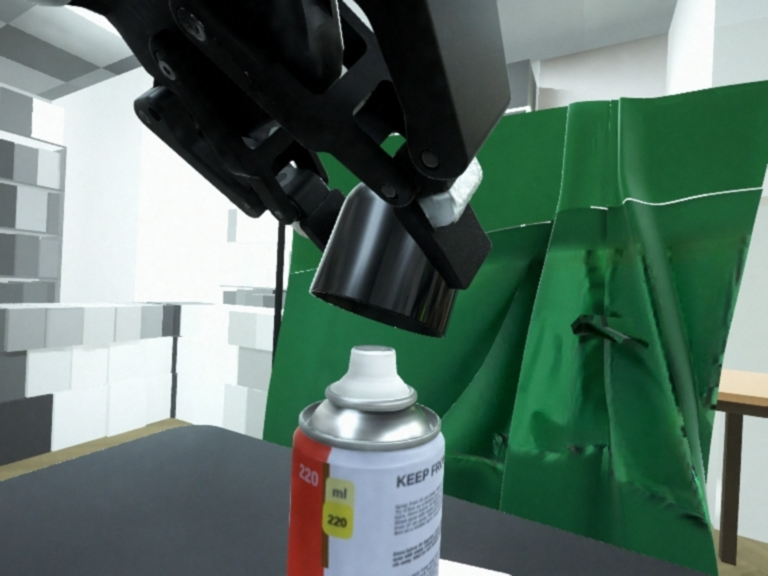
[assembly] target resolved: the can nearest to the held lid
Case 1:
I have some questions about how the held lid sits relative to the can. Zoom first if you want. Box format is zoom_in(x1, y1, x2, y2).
zoom_in(280, 200, 480, 400)
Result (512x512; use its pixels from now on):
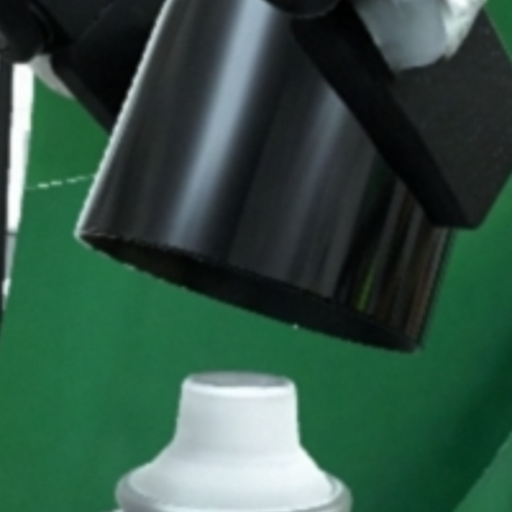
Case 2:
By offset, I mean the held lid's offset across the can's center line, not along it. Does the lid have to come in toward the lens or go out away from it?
in
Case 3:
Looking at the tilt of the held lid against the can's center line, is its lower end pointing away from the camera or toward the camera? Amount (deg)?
Toward, 10°
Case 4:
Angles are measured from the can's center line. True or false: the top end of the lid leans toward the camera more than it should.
False
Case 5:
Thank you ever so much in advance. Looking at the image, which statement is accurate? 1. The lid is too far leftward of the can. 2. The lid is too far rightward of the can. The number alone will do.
2
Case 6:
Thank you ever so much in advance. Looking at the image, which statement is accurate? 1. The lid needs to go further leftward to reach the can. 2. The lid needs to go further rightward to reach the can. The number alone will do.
1
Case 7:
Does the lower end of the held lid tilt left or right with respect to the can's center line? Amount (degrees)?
Left, 16°
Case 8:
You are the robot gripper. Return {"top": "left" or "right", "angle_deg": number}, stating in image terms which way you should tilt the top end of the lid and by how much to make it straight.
{"top": "left", "angle_deg": 16}
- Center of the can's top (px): [239, 378]
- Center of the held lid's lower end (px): [247, 296]
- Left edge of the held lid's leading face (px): [76, 238]
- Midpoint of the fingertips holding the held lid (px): [347, 190]
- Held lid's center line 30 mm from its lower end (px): [310, 109]
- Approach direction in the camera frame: [-0.05, 1.00, 0.00]
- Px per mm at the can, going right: 7.2
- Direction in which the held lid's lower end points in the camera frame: [-0.32, 0.93, -0.17]
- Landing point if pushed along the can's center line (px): [244, 370]
